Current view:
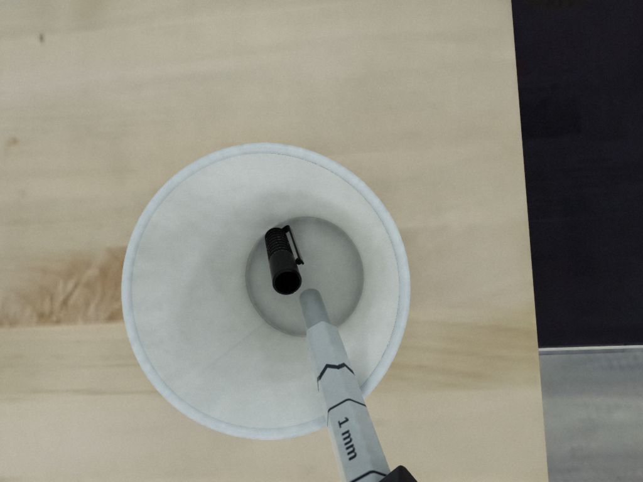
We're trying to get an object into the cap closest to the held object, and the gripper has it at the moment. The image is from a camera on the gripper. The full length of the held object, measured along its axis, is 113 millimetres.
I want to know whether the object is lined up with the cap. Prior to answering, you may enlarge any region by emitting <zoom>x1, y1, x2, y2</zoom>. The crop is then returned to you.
<zoom>250, 240, 380, 370</zoom>
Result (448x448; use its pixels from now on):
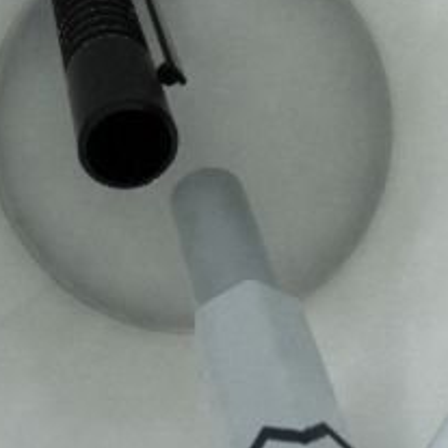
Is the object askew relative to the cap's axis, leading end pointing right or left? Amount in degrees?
1° right
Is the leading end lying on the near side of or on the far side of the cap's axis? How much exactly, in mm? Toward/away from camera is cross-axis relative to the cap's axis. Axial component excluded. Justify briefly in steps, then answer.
Leading end at (208, 202), cap at (129, 146)
Gap along the axis ≈ 13.4 mm
Pushed straight in, it lands at (188, 144)
Its miss has a component of 14.5 px to the far side
Scale that way ≈ 7.07 px/mm
Offset = 14.5 / 7.07 = 2.1 mm
Answer: 2.1 mm to the far side
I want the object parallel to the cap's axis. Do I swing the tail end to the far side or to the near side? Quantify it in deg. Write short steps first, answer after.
If it were straight, the object would be seen about 34° from end-on
It's seen about 29° from end-on
Its tail end leans 34 - 29 = 5° to the near side, so its leading end points to the far side
Answer: 5° to the far side
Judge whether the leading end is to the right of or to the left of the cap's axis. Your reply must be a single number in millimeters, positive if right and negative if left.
7.0
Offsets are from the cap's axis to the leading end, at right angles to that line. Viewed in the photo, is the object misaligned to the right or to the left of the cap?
Right
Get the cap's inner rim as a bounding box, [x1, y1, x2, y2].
[86, 108, 171, 183]
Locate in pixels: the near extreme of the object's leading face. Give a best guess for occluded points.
(198, 168)
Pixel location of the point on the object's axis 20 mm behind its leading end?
(236, 294)
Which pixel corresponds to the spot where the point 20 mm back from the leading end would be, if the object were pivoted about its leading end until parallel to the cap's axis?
(242, 305)
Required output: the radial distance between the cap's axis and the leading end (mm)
7.3
